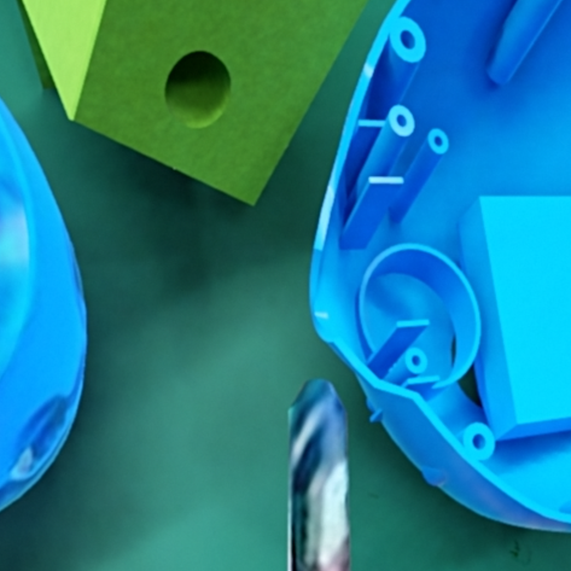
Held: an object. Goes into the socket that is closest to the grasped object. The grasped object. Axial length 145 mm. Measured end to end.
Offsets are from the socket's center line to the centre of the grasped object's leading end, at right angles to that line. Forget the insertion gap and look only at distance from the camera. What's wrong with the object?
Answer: Too close to the camera.
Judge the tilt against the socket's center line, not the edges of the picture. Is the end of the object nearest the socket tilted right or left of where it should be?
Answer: right
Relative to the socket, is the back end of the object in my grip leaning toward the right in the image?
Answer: No
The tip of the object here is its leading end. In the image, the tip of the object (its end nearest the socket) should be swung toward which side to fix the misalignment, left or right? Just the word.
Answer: left
